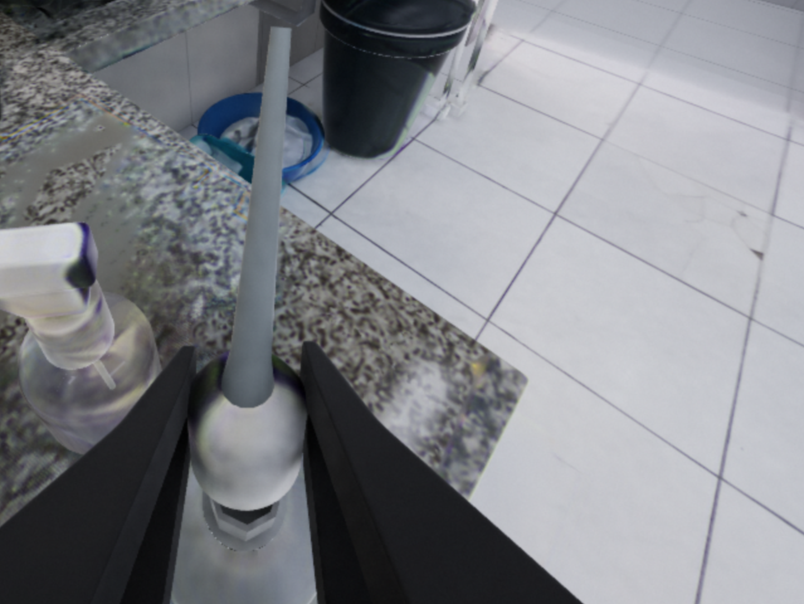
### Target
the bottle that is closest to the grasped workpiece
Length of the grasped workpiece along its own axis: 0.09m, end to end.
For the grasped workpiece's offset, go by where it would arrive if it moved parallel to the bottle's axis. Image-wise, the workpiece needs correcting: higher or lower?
Lower

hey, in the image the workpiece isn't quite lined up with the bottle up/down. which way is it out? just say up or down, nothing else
up

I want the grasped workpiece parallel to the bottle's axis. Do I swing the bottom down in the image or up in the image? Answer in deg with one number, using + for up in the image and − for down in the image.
14

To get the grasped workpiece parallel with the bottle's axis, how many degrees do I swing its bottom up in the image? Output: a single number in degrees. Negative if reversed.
14

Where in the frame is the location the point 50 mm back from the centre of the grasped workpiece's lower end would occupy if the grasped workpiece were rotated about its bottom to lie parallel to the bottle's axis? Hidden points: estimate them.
[255, 350]

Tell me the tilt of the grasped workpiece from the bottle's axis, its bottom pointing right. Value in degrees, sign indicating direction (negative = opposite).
1

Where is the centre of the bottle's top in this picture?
[246, 483]

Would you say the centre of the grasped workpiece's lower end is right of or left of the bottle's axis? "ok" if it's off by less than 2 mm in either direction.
ok

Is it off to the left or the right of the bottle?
left

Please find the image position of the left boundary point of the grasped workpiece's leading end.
[190, 448]

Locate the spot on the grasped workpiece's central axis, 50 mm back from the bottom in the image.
[250, 284]

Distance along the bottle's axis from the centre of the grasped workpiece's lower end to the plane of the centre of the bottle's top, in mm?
Can't tell exactly from nearly end-on: probably 12 to 27 mm. A look from the side would help.

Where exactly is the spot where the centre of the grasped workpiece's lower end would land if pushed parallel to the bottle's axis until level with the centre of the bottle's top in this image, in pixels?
[243, 476]

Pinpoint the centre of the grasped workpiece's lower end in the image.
[246, 448]
